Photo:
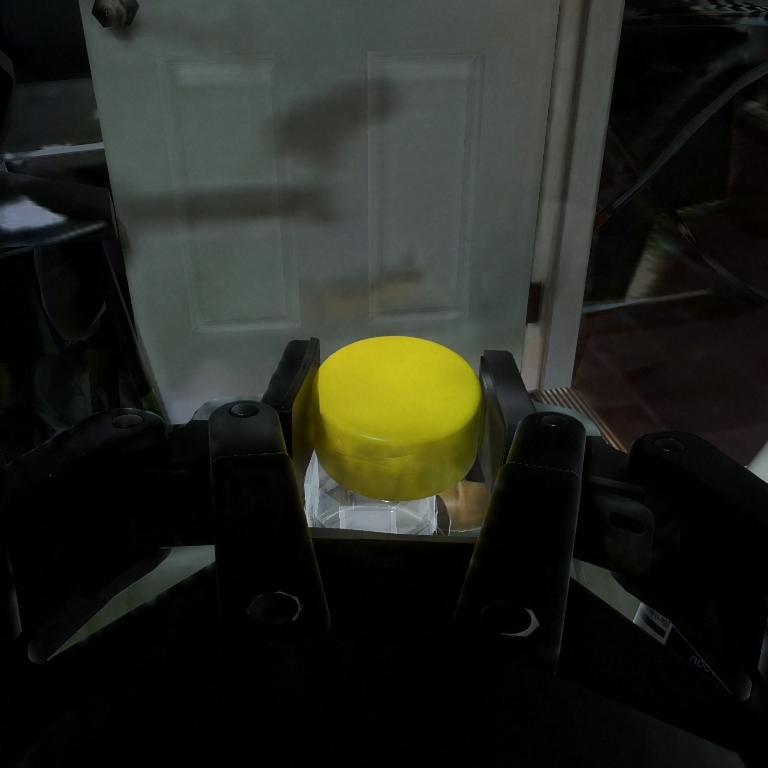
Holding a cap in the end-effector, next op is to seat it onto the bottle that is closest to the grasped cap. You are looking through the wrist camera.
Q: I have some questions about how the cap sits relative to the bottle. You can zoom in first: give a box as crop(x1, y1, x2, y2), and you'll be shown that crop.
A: crop(260, 290, 580, 610)
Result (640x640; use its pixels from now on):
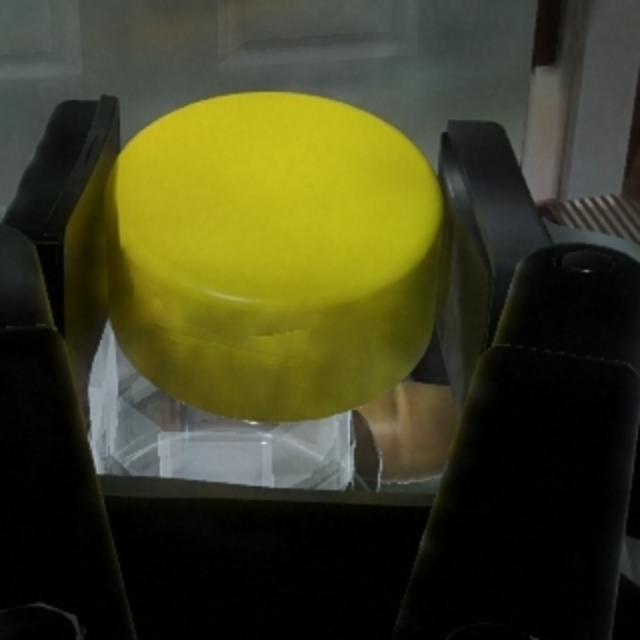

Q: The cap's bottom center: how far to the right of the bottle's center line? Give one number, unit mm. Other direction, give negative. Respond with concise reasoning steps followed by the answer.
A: Bottom at (271, 305), bottle at (221, 354)
Gap along the axis ≈ 4.1 mm
Pushed straight on, it lands at (271, 335)
Its miss has a component of 49.3 px right
Scale that way ≈ 9.41 px/mm
Offset = 49.3 / 9.41 = 5.2 mm
Answer: +5.2

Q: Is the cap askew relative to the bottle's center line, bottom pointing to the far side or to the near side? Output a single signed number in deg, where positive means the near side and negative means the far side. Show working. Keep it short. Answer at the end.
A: If it were straight, the cap would be seen about 53° from end-on
It's seen about 47° from end-on
Its upper end leans 53 - 47 = 6° to the near side, so its bottom points to the far side
Answer: -6

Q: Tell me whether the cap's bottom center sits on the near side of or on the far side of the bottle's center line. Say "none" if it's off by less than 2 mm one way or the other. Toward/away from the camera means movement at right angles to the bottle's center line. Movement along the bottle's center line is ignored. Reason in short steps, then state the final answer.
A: Bottom at (271, 305), bottle at (221, 354)
Gap along the axis ≈ 4.1 mm
Pushed straight on, it lands at (271, 335)
Its miss has a component of 18.6 px to the far side
Scale that way ≈ 5.87 px/mm
Offset = 18.6 / 5.87 = 3.2 mm
Answer: far side

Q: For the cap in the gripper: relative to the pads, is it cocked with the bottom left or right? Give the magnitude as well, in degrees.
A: right, 1°
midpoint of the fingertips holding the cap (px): (276, 190)
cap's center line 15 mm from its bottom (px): (274, 195)
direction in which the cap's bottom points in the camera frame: [-0.01, 0.78, 0.63]
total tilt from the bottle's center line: 6°
